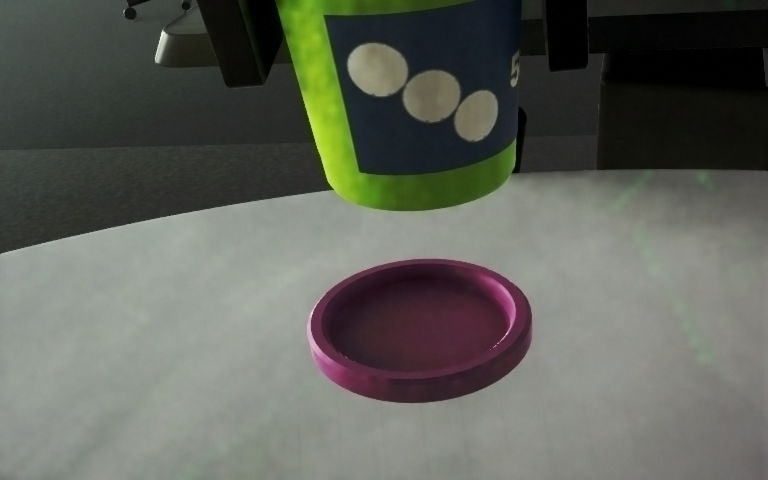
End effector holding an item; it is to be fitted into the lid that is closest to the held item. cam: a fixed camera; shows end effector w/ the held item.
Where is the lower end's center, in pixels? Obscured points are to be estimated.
(420, 171)
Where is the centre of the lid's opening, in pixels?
(418, 312)
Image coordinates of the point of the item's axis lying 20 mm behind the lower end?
(412, 75)
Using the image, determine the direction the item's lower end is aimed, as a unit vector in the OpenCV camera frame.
[0.10, 0.87, 0.49]
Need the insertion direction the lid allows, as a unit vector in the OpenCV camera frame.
[0.10, 0.86, 0.50]
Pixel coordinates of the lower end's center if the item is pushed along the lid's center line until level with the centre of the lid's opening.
(432, 318)
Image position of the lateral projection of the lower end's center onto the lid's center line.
(404, 167)
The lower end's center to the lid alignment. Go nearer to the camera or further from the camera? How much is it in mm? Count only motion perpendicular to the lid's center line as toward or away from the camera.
further, 2.7 mm
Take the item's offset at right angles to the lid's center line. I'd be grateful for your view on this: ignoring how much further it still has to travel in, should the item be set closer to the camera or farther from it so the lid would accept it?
farther
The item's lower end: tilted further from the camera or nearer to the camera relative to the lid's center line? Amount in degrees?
nearer, 1°
